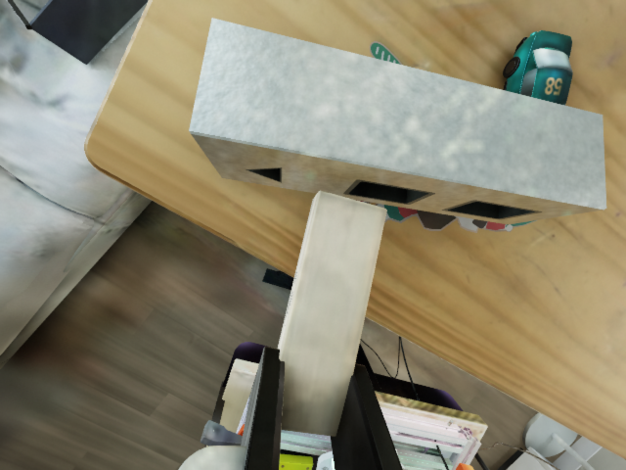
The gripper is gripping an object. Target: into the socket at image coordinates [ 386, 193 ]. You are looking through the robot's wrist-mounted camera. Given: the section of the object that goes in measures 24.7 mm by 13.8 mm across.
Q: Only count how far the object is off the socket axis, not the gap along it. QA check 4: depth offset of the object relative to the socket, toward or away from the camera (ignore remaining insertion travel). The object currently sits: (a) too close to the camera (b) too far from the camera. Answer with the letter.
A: a
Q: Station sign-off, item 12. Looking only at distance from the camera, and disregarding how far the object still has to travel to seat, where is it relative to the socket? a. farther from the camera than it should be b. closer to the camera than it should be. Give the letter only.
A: b
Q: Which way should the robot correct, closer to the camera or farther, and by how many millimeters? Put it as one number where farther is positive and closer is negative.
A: +10 mm
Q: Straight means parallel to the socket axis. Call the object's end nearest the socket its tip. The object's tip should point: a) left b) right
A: a
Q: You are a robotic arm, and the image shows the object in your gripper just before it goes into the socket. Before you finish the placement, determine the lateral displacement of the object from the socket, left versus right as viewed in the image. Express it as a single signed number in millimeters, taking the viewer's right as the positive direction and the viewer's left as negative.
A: -14 mm
